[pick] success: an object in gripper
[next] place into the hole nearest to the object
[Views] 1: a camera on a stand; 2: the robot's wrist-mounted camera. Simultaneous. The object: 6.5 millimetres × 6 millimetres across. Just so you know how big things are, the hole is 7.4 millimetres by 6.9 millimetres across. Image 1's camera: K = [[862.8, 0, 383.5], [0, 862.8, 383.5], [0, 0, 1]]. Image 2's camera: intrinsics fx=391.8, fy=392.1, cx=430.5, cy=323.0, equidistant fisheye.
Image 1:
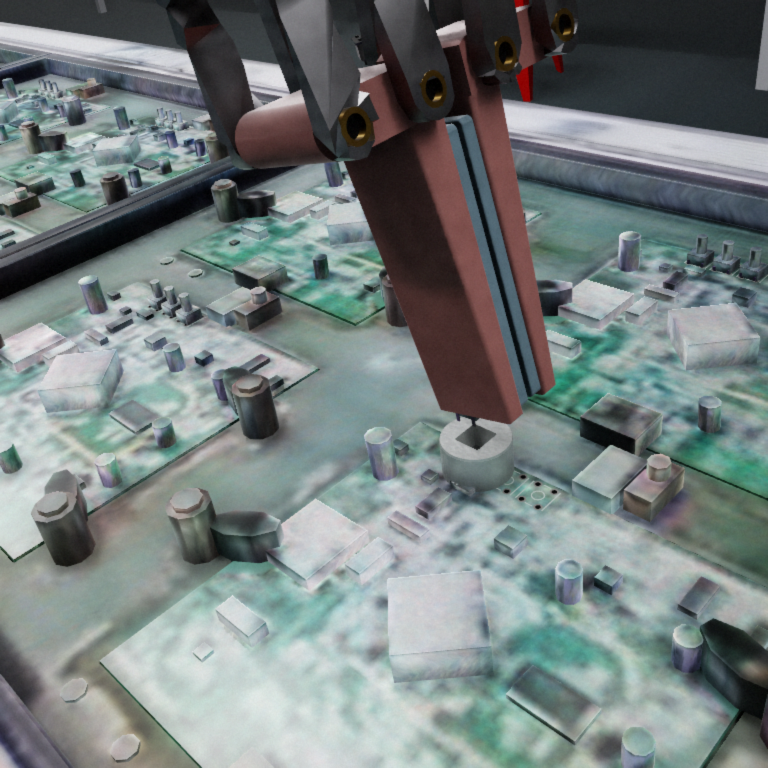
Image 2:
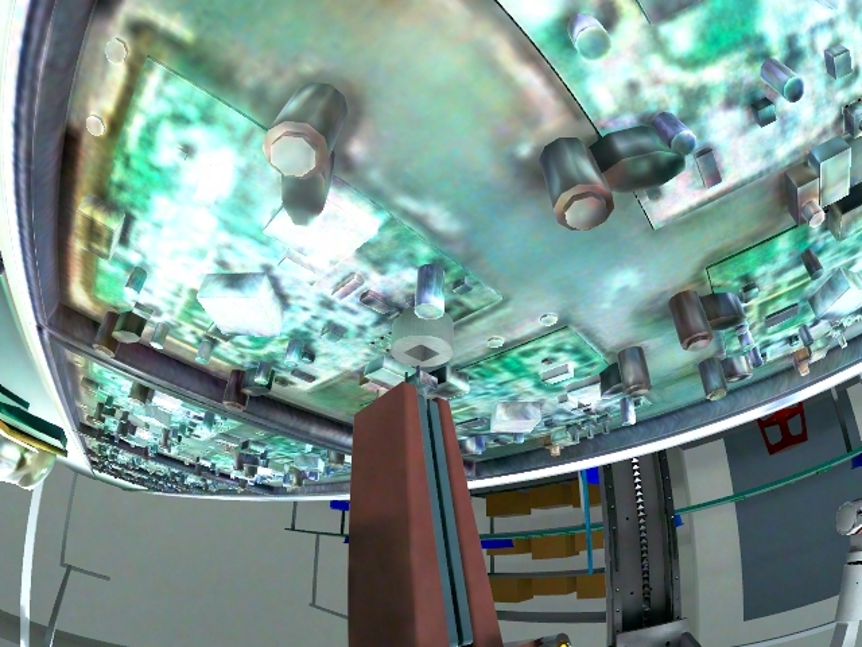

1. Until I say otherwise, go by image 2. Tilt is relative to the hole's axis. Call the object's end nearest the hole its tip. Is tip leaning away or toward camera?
away

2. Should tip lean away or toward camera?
toward

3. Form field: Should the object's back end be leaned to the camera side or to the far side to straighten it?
The back end should be leaned 5° to the far side.
